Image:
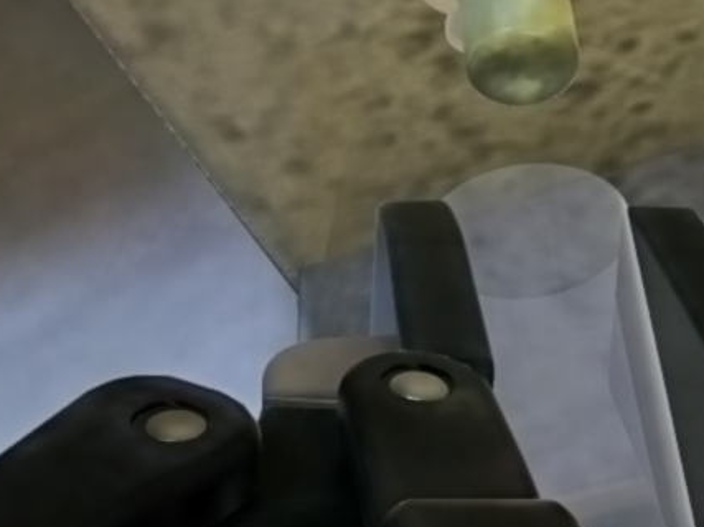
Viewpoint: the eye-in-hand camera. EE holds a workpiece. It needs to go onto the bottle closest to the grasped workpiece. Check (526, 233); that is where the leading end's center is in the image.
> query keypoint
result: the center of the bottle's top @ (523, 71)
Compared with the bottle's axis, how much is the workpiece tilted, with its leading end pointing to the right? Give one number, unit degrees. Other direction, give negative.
-1

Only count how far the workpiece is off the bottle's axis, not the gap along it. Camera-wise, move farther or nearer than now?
Nearer

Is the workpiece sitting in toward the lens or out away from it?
out

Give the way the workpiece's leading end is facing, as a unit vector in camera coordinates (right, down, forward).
[0.01, -0.67, 0.74]

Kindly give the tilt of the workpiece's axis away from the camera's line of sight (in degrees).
49 degrees

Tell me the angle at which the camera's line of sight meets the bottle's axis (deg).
44 degrees

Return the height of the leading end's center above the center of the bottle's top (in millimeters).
15 mm

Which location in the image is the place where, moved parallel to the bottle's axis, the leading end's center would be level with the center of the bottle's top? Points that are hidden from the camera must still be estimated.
(513, 131)

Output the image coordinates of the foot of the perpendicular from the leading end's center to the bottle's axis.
(538, 173)
